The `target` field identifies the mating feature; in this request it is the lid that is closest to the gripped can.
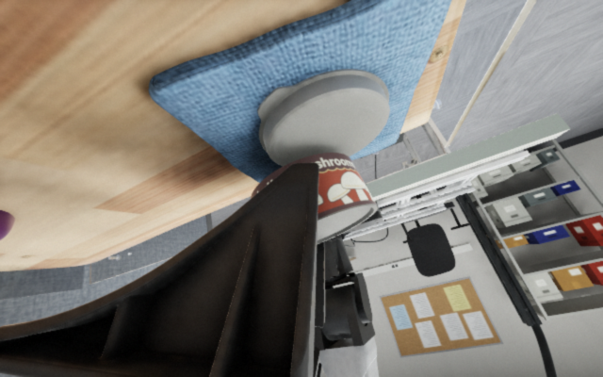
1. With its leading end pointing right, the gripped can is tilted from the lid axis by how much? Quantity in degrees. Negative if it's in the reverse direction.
-7

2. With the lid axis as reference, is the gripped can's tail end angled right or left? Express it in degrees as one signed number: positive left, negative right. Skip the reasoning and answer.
-7

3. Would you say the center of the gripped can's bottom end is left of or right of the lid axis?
left

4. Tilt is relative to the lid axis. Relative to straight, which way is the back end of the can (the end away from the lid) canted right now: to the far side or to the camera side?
Camera side

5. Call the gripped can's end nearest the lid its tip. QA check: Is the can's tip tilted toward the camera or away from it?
The tip is tilted 2° away from the camera.

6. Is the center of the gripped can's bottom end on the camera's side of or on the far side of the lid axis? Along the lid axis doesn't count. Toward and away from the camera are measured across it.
far side

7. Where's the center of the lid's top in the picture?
(328, 139)

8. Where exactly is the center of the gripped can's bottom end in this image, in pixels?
(303, 186)

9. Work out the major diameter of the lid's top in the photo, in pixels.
131 px

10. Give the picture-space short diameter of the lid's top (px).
68 px

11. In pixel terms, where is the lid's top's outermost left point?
(269, 159)

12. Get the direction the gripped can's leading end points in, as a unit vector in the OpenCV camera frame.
[-0.36, -0.85, 0.39]

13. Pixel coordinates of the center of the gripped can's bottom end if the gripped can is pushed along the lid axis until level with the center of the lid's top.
(299, 172)
